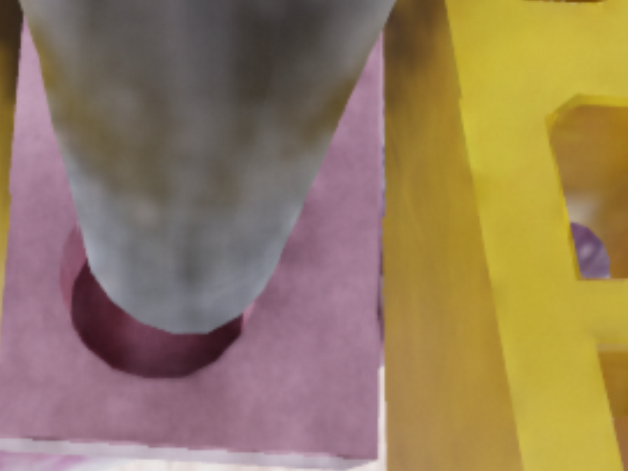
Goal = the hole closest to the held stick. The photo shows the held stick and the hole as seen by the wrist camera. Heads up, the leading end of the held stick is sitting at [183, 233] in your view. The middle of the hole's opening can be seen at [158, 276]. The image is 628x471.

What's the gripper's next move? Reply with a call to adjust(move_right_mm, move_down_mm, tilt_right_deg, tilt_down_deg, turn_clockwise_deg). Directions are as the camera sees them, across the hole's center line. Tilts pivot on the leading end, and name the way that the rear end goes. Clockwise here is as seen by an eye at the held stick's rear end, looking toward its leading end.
adjust(-2.6, 2.7, 0, 0, 0)
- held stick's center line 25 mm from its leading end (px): [186, 188]
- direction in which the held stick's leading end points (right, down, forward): [-0.02, 0.35, 0.94]
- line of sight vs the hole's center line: 8 deg
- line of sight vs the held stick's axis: 10 deg
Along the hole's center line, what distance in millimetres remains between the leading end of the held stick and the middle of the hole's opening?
Unclear when looking along the axis: probably 3 to 23 mm. A side view would help.
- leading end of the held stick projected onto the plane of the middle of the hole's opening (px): [180, 253]
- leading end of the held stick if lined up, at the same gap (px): [159, 258]
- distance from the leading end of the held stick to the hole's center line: 3.8 mm
